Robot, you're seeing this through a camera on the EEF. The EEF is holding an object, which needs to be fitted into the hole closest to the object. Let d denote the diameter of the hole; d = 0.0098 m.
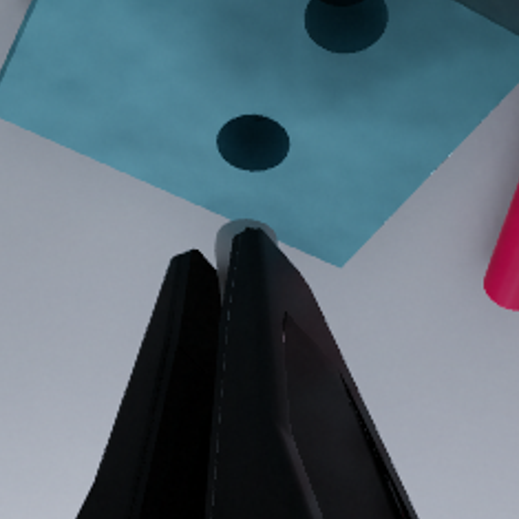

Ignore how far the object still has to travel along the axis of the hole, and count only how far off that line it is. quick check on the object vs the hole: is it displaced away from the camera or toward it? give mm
away from the camera, 5 mm
